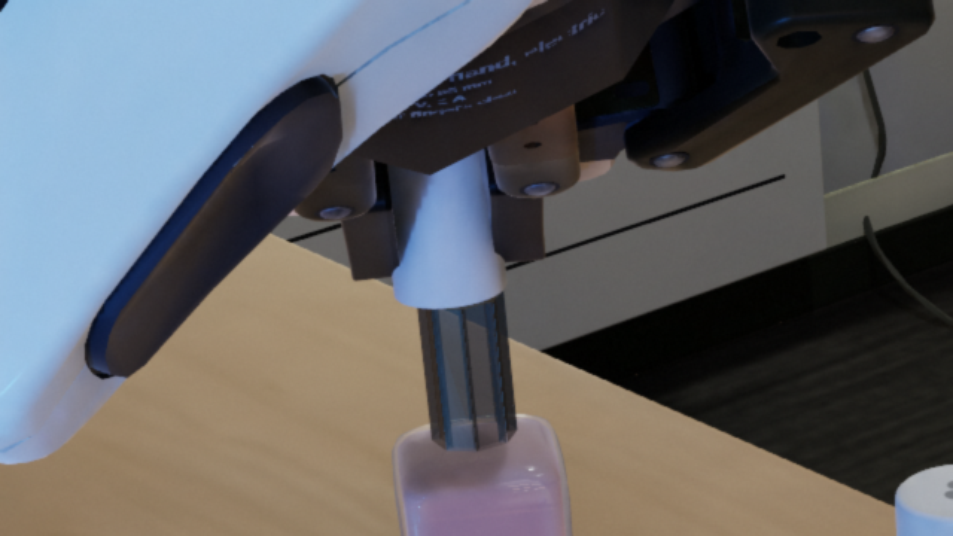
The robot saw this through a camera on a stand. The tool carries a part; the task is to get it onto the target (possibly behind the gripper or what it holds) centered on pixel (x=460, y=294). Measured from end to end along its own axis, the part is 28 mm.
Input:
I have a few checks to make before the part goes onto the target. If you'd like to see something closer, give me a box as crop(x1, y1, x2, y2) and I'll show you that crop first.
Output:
crop(350, 120, 560, 330)
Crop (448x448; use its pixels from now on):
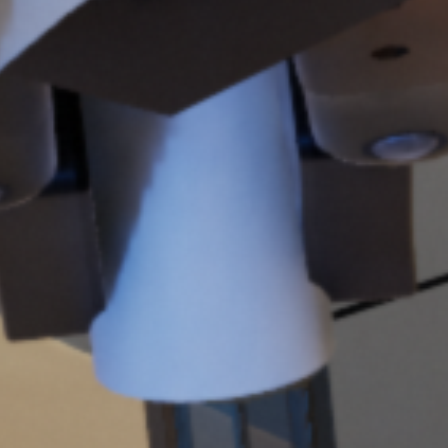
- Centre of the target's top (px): (235, 371)
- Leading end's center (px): (215, 360)
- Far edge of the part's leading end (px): (211, 322)
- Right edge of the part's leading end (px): (336, 347)
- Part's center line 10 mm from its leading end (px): (200, 231)
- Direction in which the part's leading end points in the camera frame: [0.11, 0.94, 0.32]
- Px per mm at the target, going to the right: 13.7
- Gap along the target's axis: 0.2 mm
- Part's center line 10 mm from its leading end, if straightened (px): (201, 232)
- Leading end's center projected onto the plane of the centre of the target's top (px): (215, 363)
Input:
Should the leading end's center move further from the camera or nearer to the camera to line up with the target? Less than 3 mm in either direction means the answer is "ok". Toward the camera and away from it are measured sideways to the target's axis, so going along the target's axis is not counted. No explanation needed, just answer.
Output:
ok
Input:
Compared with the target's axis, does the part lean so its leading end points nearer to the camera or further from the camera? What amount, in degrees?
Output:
1° nearer
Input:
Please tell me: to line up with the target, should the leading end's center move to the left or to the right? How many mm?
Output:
1.4 mm right
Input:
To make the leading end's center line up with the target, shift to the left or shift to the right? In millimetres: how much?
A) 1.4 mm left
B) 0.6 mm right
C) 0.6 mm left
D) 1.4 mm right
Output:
D
